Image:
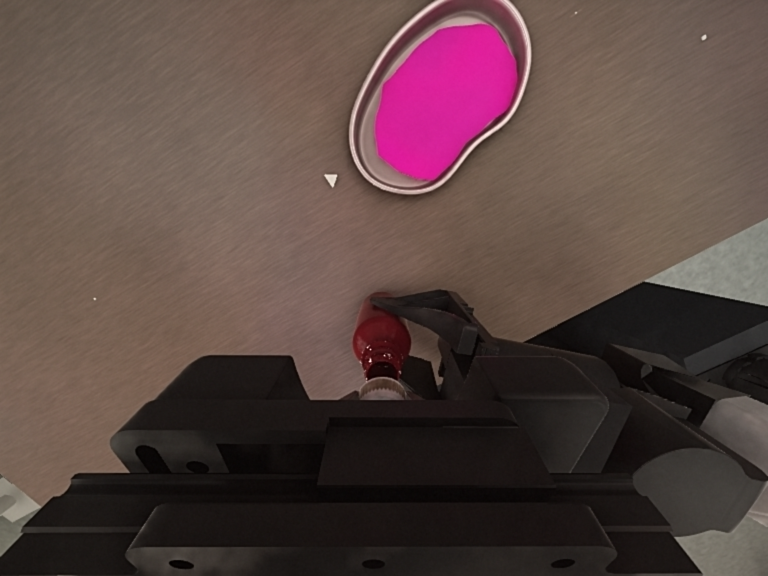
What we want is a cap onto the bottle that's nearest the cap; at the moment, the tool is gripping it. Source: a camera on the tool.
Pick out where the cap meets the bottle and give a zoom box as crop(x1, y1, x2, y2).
crop(330, 330, 430, 430)
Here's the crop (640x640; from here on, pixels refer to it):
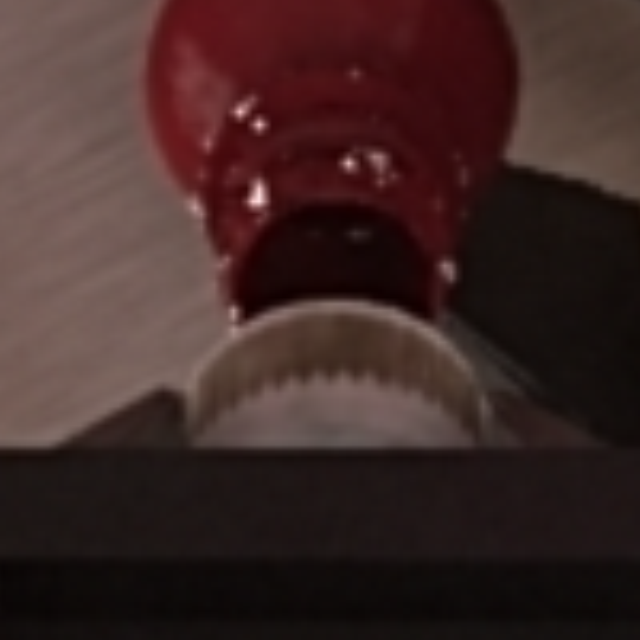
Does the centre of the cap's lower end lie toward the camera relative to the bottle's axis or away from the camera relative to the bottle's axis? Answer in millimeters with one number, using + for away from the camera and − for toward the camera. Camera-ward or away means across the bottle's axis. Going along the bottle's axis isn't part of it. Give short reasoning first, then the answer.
Leading end at [332, 424], bottle at [335, 286]
Gap along the axis ≈ 19.5 mm
Pushed straight on, it lands at [331, 308]
Its miss has a component of 21.7 px away from the camera
Scale that way ≈ 7.95 px/mm
Offset = 21.7 / 7.95 = 2.7 mm
=> 2.7
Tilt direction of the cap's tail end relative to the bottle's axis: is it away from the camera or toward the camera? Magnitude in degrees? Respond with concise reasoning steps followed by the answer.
Leading end at [332, 424]
10 mm back along its center line: [334, 503]
If it were straight, that would be at [333, 495]
The difference has a component of 8.2 px away from the camera
At about 9.16 px/mm, that's 8.2 / 9.16 = 0.9 mm
Its tail end leans asin(0.9 / 10) = 5° that way, so its leading end points toward the camera
=> Away, 5 deg
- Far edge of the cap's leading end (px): [333, 543]
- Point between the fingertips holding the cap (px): [320, 427]
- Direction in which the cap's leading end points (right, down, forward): [-0.02, -0.32, 0.95]
